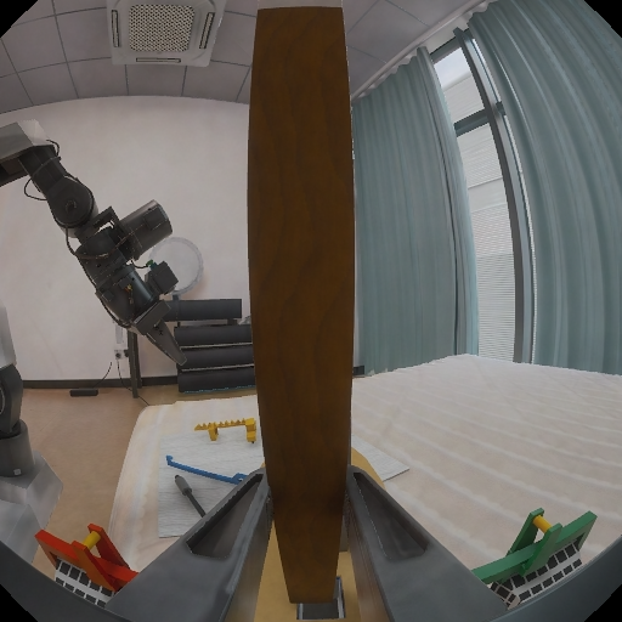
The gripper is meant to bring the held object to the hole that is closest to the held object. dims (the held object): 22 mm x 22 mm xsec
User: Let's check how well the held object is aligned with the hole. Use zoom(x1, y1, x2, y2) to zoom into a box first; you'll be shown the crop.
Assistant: zoom(230, 452, 400, 622)
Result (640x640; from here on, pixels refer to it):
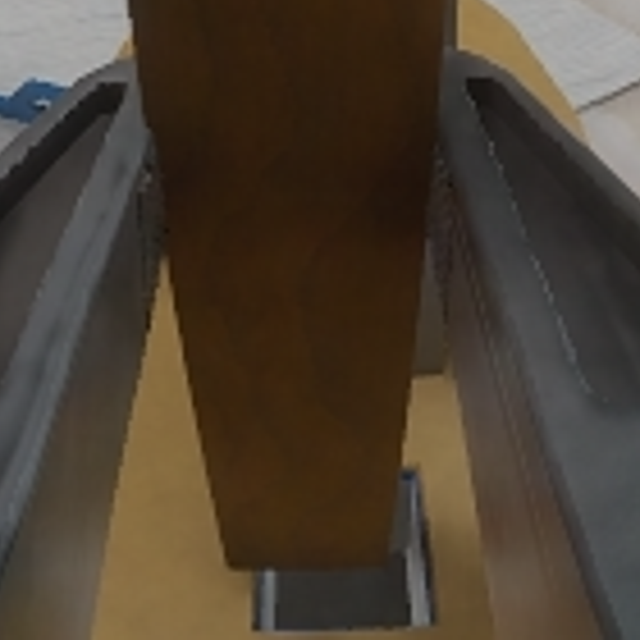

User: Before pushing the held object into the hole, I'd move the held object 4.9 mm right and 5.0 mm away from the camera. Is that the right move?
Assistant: Not yet. That move goes the wrong way. Tilt the held object's top 10° away from the camera, pivoting on its lower end. Shift the held object 4.9 mm right and 5.0 mm toward the camera. Then push it straight in.

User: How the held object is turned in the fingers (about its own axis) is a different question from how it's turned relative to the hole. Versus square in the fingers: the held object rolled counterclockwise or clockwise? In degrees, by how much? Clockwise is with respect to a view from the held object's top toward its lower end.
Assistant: 0°
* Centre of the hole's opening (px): (342, 546)
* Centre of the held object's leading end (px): (306, 511)
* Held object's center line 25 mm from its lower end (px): (304, 446)
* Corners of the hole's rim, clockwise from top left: (259, 470), (419, 465), (438, 624), (253, 630)
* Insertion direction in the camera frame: [0.03, 1.00, 0.03]
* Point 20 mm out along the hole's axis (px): (341, 478)
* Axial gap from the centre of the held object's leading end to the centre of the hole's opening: 3.2 mm
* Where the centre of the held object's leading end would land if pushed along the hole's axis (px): (307, 521)
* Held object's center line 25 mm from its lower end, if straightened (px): (301, 420)
